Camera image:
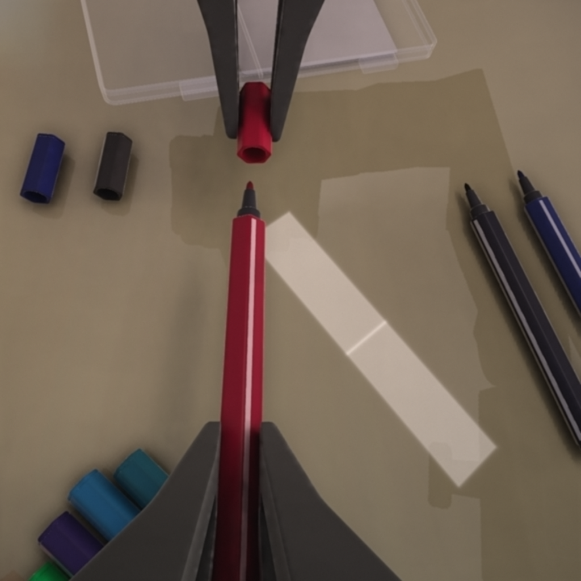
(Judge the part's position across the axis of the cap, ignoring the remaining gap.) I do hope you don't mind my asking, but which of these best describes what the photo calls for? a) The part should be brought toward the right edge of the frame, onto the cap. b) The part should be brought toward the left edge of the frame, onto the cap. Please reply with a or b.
a

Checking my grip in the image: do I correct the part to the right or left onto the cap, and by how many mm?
Right, 1.1 mm

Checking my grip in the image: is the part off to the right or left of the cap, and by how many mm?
Left, 1.1 mm

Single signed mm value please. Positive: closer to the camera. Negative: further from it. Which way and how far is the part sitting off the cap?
2.6

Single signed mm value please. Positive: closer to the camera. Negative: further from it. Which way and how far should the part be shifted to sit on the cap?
-2.6

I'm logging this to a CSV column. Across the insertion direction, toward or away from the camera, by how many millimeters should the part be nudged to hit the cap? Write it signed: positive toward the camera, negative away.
-2.6

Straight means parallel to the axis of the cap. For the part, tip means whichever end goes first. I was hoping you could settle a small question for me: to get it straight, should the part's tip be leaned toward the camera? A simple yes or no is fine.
Yes

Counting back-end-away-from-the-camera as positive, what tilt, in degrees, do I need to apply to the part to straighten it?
10.5 degrees

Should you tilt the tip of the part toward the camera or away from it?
toward
